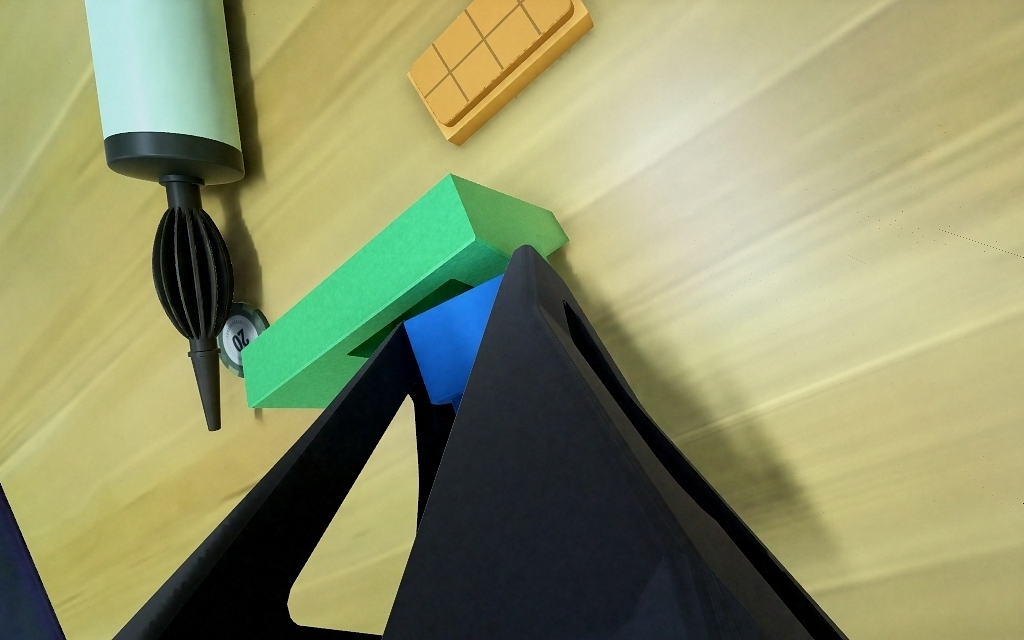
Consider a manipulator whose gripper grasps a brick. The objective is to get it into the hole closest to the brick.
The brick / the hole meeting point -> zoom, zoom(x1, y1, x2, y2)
zoom(210, 60, 730, 580)
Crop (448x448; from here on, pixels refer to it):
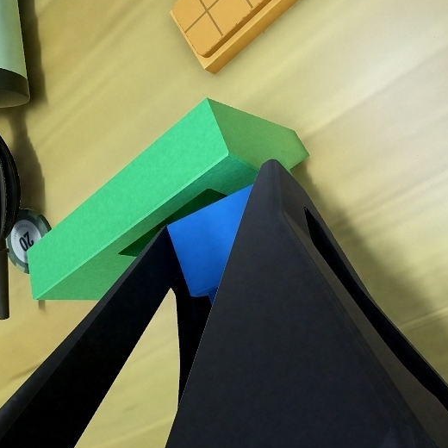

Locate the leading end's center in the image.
(230, 206)

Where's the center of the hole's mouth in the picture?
(184, 229)

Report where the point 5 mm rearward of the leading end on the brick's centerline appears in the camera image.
(236, 222)

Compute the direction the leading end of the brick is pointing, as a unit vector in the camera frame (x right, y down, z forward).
[-0.37, -0.89, 0.26]

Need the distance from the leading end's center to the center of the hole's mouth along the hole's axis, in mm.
4.0

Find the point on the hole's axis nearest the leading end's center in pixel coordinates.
(188, 240)

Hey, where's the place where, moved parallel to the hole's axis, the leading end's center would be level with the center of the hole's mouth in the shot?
(225, 194)

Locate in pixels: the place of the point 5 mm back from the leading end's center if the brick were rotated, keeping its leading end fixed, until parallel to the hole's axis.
(236, 222)

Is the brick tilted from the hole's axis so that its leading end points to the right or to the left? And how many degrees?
1 degree left

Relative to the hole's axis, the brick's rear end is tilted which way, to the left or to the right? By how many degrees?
1 degree right

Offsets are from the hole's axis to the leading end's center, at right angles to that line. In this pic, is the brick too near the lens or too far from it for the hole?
Too near

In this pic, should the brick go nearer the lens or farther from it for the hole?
Farther

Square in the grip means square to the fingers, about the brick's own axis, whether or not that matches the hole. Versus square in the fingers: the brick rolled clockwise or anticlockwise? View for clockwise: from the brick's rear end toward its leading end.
Clockwise

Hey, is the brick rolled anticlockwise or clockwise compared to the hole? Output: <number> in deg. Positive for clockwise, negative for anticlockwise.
+15

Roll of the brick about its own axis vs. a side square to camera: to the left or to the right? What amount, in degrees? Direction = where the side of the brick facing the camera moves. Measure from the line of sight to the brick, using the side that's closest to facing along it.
12 degrees left

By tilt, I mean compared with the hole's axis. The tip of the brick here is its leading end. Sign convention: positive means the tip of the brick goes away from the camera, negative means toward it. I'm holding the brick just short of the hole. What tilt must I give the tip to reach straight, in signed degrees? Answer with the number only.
8

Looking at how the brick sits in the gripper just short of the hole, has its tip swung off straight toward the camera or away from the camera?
Its tip has swung 8° toward the camera.
